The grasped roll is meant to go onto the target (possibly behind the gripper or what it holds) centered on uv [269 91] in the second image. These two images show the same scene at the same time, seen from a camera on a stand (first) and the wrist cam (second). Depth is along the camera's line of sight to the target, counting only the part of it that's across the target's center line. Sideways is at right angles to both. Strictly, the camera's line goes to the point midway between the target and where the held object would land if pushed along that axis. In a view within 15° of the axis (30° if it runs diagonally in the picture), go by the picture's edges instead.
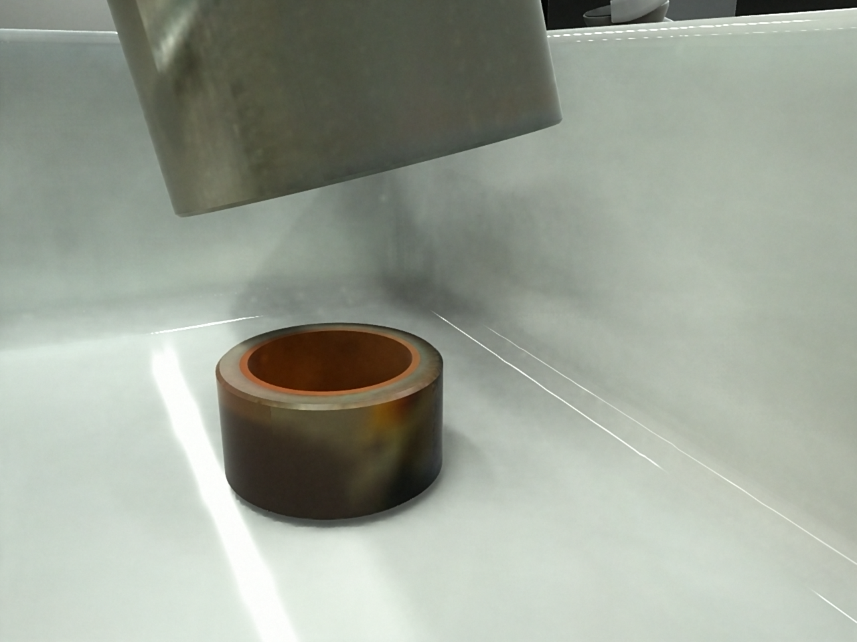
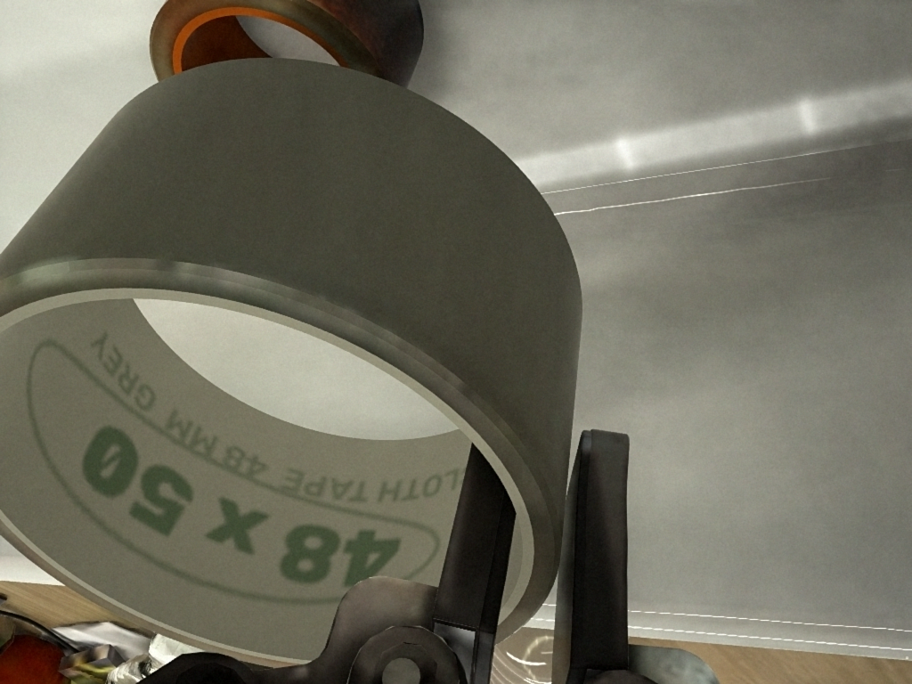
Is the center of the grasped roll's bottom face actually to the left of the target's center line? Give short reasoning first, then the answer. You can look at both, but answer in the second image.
Leading end at (330, 290), target at (269, 91)
Gap along the axis ≈ 36.7 mm
Pushed straight on, it lands at (388, 140)
Its miss has a component of 129.0 px to the right
Scale that way ≈ 5.37 px/mm
Offset = 129.0 / 5.37 = 24.0 mm
Answer: no
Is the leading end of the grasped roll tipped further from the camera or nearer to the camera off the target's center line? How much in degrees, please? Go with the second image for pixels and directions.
further, 14°
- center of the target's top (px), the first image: (329, 357)
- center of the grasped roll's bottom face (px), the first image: (372, 167)
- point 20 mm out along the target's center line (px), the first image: (325, 265)
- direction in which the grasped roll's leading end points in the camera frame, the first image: [0.23, 0.94, 0.23]
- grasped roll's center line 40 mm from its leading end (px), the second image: (259, 470)
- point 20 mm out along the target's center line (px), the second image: (231, 167)
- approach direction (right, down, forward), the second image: [0.23, -0.82, 0.53]
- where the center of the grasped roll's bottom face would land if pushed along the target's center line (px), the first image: (376, 323)
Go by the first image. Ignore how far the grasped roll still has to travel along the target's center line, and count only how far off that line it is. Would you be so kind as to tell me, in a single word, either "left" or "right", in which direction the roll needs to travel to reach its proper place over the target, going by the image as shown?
left
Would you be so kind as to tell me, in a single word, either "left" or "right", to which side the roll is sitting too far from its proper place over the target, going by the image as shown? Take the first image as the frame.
right
